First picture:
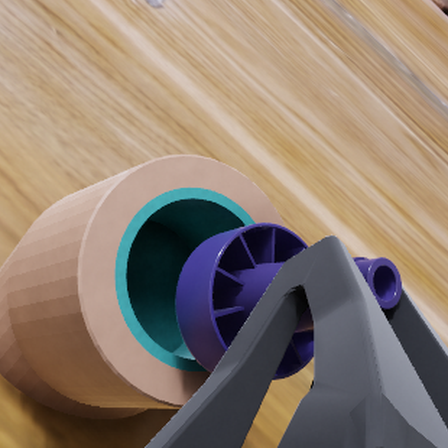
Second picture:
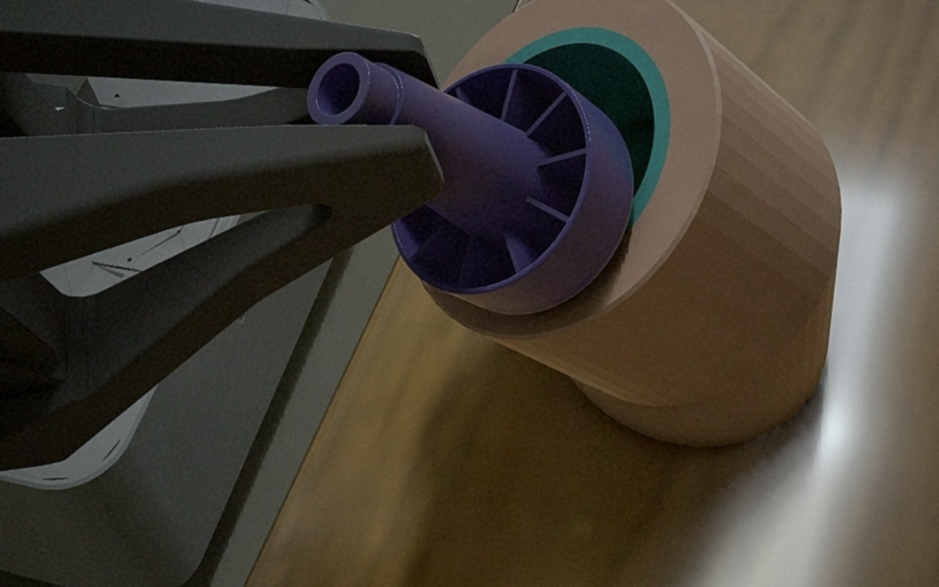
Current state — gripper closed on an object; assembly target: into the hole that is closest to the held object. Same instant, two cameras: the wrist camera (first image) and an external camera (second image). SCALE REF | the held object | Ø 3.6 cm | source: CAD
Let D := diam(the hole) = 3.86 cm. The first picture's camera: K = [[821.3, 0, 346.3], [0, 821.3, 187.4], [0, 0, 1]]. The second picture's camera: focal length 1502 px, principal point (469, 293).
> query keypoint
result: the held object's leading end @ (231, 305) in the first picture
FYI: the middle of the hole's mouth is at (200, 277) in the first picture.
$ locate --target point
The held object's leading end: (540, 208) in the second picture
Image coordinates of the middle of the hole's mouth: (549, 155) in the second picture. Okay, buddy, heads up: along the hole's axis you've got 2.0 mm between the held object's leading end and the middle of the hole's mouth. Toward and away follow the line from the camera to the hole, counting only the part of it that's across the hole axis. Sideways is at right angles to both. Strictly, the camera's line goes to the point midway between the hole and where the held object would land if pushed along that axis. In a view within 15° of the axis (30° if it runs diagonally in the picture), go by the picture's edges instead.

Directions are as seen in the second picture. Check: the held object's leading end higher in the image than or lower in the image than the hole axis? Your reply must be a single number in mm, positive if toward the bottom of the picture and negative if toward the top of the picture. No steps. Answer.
8
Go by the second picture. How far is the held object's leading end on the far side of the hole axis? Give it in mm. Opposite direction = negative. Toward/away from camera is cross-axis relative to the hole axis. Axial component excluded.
-6
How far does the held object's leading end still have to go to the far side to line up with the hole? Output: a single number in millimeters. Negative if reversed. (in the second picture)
6
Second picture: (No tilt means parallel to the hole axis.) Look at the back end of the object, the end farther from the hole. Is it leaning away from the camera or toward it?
Toward it
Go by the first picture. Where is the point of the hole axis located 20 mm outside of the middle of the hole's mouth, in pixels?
(248, 267)
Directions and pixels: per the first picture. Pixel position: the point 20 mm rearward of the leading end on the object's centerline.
(286, 297)
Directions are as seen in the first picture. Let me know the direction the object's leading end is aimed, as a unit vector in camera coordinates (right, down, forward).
[-0.72, 0.19, 0.67]
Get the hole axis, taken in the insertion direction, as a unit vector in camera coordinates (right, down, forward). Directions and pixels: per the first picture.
[-0.66, 0.19, 0.72]
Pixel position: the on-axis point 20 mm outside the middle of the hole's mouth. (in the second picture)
(473, 105)
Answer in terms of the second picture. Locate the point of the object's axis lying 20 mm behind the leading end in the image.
(467, 166)
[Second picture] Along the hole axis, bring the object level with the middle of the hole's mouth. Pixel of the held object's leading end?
(547, 213)
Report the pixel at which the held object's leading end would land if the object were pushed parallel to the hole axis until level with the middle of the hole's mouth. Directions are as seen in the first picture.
(226, 306)
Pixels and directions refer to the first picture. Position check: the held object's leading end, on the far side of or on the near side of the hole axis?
Far side
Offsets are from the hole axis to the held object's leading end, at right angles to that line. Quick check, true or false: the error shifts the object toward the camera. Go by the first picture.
False
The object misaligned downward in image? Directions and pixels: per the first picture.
Yes
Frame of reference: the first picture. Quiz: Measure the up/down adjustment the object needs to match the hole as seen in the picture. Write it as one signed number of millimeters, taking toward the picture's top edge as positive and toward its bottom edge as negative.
+8 mm
